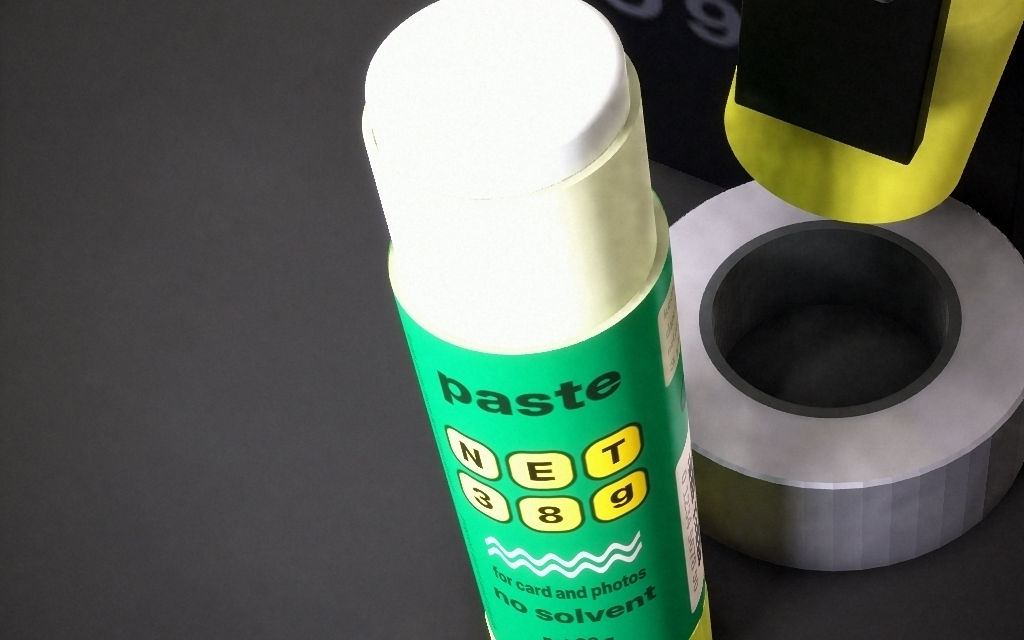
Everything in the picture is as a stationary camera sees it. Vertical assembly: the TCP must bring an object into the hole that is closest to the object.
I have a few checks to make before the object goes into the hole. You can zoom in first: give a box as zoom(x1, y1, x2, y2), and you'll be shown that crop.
zoom(454, 0, 1024, 570)
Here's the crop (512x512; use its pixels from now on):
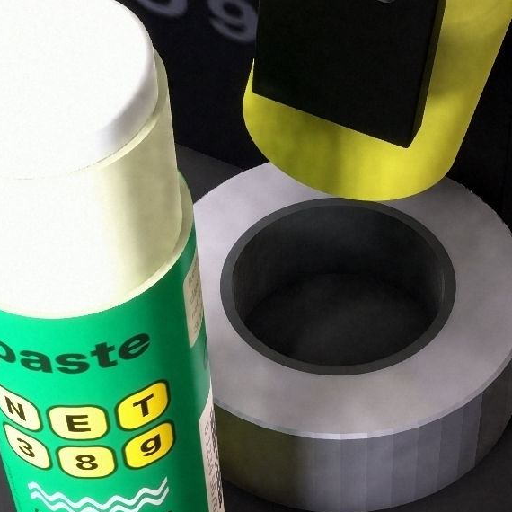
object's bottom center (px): (350,122)
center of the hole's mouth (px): (336,282)
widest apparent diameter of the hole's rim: 213 px
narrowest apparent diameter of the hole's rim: 160 px
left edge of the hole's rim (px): (231,282)
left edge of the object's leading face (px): (242,105)
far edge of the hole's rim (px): (336,205)
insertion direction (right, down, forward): [0.14, 0.64, 0.76]
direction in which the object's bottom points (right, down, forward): [-0.10, 0.64, 0.76]
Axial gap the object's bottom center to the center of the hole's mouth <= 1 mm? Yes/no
no
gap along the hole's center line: 0.0379 m
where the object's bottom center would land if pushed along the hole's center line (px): (349,293)
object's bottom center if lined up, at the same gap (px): (336,111)
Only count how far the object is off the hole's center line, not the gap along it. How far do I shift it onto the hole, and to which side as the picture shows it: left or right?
2.0 mm to the left
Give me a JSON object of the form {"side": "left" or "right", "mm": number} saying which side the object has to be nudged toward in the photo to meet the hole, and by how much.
{"side": "left", "mm": 2.0}
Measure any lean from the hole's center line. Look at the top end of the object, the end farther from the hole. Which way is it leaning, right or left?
Right
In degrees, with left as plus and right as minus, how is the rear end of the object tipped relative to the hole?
-13°
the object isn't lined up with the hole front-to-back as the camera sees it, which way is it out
forward, toward the camera
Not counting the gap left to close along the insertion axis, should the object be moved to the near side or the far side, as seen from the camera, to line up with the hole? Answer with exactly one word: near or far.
far
